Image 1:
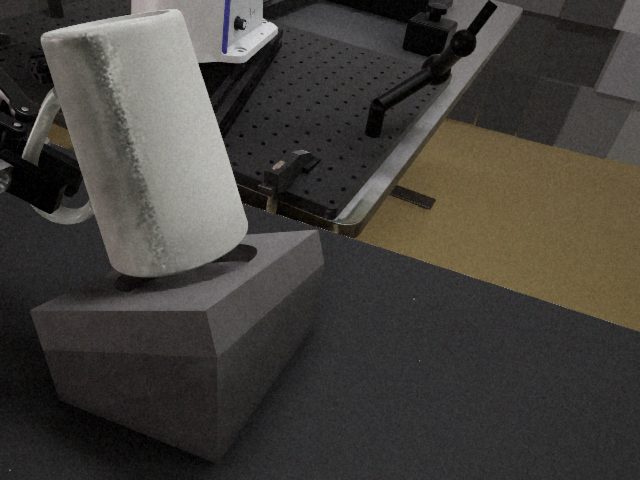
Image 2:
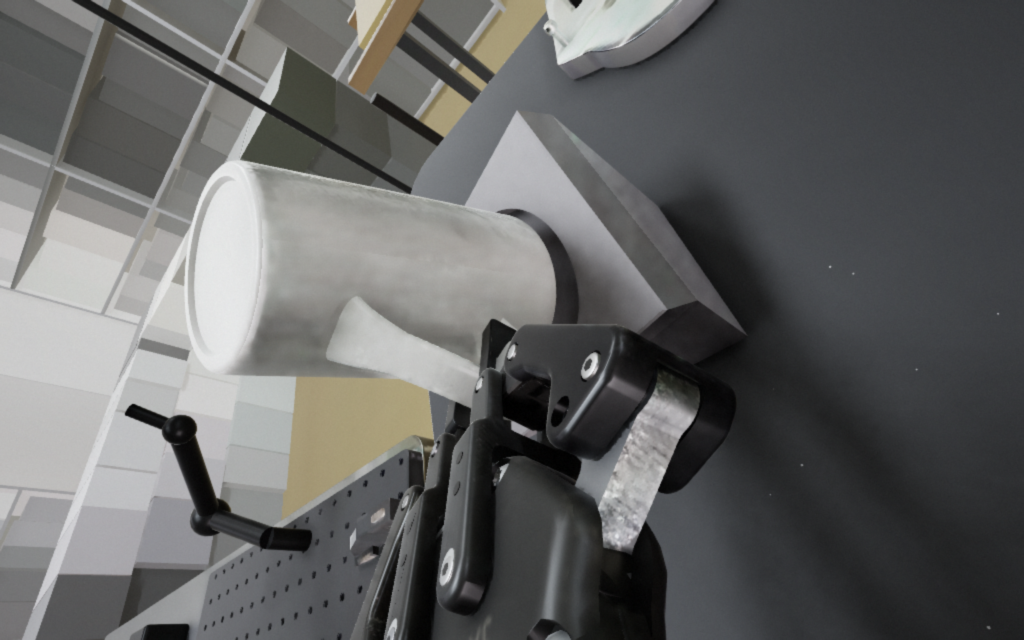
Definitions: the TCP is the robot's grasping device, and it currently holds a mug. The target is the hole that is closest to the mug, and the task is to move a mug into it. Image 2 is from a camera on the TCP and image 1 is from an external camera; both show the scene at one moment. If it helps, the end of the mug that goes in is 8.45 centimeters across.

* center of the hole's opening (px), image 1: (187, 265)
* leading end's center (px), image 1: (180, 240)
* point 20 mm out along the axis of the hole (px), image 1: (179, 234)
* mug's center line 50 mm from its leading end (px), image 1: (156, 164)
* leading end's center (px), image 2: (491, 297)
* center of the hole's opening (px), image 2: (514, 293)
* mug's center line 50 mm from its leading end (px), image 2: (410, 288)
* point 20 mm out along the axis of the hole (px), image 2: (485, 298)
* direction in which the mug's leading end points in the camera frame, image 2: [0.67, 0.05, 0.74]
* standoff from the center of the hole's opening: 17 mm
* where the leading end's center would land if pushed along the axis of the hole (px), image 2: (514, 293)
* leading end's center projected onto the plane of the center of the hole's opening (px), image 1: (187, 265)
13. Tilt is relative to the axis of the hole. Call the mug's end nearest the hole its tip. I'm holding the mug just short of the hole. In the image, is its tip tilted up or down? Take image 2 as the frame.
Down
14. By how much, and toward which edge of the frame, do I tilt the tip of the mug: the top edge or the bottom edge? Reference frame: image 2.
12° toward the top edge
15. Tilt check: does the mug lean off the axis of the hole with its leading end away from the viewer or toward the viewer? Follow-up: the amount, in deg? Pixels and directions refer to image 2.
away, 8 deg
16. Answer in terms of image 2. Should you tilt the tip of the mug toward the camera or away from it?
toward
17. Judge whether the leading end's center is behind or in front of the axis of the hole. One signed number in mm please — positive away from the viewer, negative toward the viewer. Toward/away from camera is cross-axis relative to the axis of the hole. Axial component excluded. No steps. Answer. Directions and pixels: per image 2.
0
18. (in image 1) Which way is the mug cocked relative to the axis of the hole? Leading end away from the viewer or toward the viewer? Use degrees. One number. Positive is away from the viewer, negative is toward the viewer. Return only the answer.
14
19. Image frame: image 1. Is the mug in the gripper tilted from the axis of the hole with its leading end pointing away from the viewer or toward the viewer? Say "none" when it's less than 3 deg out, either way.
away
